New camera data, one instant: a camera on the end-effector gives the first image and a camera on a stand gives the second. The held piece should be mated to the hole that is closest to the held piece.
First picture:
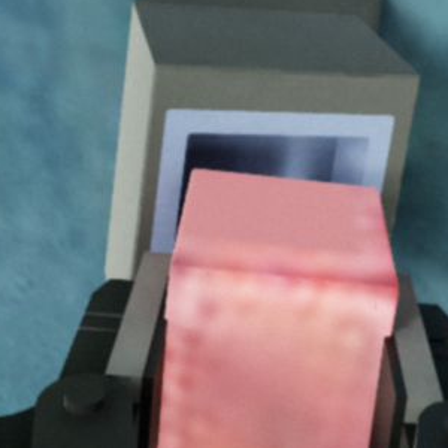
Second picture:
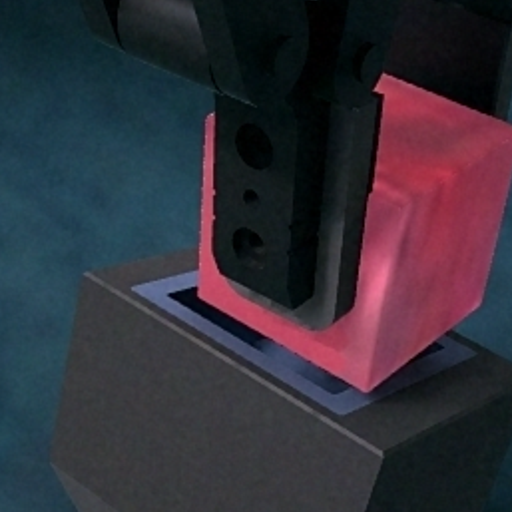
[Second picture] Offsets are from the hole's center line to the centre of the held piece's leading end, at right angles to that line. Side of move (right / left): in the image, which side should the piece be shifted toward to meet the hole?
Left
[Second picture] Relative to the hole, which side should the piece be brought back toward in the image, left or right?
Left
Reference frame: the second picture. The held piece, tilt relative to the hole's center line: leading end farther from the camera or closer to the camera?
farther
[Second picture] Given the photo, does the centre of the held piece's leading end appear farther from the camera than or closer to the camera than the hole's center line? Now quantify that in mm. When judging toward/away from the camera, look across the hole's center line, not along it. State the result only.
closer, 2.2 mm
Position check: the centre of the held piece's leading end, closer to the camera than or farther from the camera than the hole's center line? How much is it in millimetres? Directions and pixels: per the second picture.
closer, 2.2 mm
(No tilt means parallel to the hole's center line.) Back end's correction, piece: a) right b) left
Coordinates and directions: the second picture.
a
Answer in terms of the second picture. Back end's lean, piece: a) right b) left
b
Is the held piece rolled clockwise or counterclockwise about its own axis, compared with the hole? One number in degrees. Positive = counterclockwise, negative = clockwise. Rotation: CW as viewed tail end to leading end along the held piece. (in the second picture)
+1
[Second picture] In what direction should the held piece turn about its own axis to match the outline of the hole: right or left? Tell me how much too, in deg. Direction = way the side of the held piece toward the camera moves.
left, 1 deg
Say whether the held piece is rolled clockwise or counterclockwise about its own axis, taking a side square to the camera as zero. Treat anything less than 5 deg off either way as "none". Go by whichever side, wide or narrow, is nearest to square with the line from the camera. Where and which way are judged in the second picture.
clockwise
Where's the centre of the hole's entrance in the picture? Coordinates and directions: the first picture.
(268, 224)
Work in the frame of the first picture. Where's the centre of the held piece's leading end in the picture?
(274, 264)
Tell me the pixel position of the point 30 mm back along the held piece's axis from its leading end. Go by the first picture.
(271, 366)
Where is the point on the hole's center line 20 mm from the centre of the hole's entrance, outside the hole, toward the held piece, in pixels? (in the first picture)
(295, 282)
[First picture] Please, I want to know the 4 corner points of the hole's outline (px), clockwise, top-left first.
(187, 133), (370, 137), (340, 306), (165, 313)
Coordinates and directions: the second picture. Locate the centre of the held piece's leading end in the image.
(340, 301)
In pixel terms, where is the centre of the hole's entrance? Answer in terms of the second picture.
(308, 321)
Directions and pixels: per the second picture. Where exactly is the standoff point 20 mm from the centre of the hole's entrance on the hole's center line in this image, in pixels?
(339, 217)
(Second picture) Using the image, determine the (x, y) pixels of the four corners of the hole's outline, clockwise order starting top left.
(164, 294), (288, 261), (446, 347), (334, 395)
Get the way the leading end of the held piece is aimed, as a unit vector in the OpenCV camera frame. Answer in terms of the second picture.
[-0.08, 0.74, 0.66]
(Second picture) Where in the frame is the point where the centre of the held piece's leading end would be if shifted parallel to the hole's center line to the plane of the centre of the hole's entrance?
(331, 333)
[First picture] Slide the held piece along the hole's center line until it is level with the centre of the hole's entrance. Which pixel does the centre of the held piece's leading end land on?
(266, 247)
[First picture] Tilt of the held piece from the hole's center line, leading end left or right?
right
